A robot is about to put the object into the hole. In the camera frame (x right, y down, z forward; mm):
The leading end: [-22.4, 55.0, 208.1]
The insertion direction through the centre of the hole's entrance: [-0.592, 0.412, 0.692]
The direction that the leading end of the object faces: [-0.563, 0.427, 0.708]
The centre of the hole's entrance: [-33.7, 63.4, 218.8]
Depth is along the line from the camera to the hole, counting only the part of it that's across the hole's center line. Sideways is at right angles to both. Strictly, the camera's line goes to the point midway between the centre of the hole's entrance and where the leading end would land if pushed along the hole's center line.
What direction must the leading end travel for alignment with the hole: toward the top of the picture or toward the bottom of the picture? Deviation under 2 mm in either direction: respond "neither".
neither
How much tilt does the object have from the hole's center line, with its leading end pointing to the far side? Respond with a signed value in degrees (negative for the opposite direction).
2
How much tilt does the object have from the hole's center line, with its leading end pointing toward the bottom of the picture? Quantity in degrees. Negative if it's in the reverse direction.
1
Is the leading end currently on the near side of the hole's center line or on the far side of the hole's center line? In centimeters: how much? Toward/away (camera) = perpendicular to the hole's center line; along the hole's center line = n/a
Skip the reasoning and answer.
Far side, 0.18 cm
